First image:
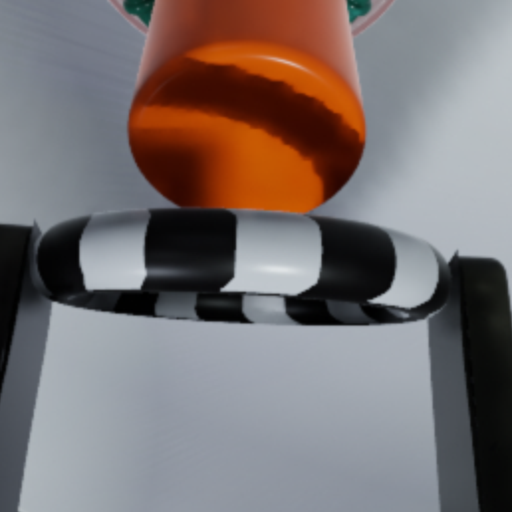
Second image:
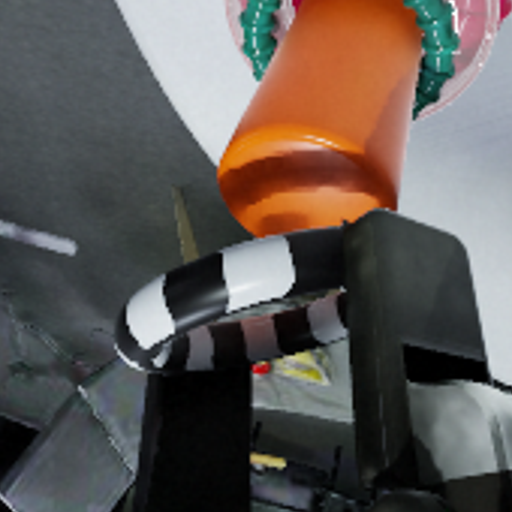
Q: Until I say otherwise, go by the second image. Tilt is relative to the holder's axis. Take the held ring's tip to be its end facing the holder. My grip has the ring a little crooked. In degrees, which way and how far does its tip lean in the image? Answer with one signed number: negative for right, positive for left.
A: 29.6°
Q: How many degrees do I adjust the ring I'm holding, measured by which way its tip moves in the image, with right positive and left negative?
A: 29.6°
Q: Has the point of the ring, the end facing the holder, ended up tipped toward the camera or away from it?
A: Toward the camera
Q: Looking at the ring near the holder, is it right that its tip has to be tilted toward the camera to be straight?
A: No
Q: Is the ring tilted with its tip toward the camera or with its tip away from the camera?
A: It's tilted 16.0° with its tip toward the camera.
